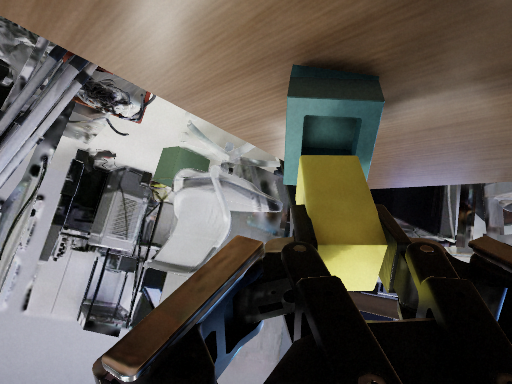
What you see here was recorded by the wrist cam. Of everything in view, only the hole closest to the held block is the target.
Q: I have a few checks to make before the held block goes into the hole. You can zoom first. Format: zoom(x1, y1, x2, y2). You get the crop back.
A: zoom(220, 100, 490, 370)
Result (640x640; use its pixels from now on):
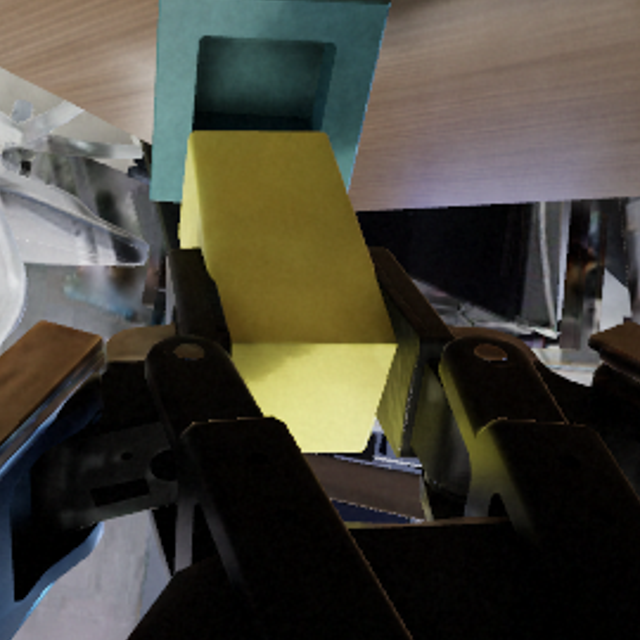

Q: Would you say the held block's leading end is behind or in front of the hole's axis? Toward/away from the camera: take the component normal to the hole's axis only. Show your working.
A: Leading end at [249, 185], hole at [260, 98]
Gap along the axis ≈ 25.2 mm
Pushed straight in, it lands at [248, 122]
Its miss has a component of 24.0 px away from the viewer
Scale that way ≈ 3.55 px/mm
Offset = 24.0 / 3.55 = 6.8 mm
Final answer: Behind

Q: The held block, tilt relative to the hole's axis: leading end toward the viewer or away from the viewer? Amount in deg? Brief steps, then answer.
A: If it were straight, the held block would be seen about 37° from end-on
It's seen about 40° from end-on
Its tail end leans 40 - 37 = 3° away from the viewer, so its leading end points toward the viewer
Final answer: 3° toward

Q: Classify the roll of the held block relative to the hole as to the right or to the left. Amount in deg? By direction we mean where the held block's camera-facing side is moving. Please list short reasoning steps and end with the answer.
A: Across its leading end, its midline runs from [183, 185] to [316, 186]
Matched to the hole, that would run from [183, 186] to [316, 185]
So it's rolled about 1° to the right
Final answer: 1° right

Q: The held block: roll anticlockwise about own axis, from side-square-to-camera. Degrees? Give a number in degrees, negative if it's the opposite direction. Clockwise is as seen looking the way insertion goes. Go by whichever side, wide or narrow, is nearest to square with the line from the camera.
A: -17
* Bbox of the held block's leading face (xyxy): [178, 129, 328, 236]
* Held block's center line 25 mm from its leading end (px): [267, 263]
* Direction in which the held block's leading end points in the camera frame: [0.00, -0.65, 0.76]
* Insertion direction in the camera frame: [0.13, -0.63, 0.76]
